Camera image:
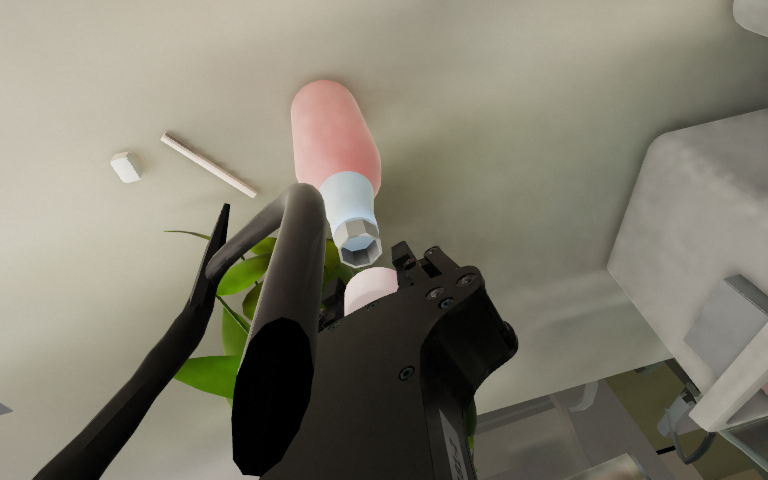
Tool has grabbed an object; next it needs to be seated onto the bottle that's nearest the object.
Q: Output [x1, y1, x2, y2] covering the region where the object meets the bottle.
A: [320, 180, 500, 360]
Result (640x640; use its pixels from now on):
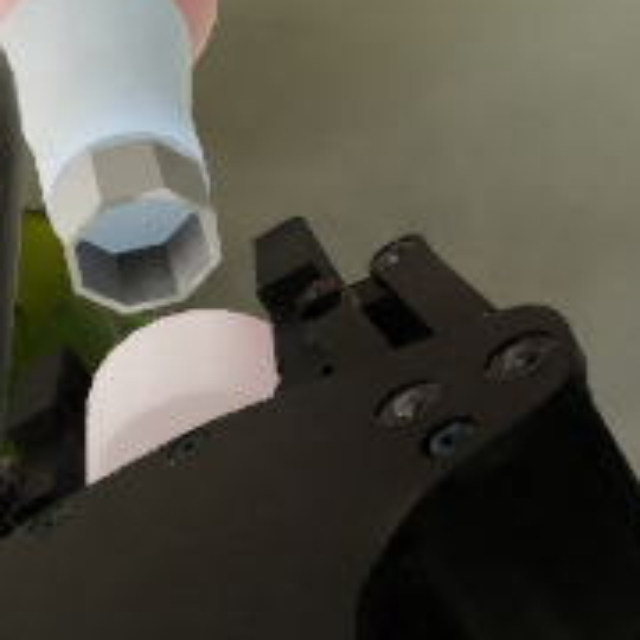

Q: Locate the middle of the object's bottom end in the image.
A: (205, 410)

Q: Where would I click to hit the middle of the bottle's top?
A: (144, 253)

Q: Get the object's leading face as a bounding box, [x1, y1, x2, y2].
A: [87, 310, 321, 503]

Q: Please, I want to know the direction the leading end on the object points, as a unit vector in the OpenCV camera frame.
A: [-0.09, -0.46, 0.89]

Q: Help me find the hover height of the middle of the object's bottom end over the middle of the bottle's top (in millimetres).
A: 37.3 mm

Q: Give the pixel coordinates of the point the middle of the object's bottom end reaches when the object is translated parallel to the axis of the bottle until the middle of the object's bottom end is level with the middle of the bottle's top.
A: (153, 225)

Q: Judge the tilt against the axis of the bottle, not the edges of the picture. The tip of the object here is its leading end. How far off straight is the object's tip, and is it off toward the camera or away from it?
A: 13°, away from the camera

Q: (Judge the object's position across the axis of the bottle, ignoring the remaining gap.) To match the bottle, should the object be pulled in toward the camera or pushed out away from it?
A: Pushed out

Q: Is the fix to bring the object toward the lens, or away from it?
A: Away from the lens, 4.7 mm.

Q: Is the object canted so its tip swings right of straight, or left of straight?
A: Right

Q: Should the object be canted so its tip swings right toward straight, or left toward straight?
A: Left

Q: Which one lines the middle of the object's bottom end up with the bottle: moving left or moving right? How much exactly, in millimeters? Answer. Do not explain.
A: Left, 2.4 mm

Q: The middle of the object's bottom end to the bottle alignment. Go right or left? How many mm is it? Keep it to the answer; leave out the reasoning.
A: Left, 2.4 mm
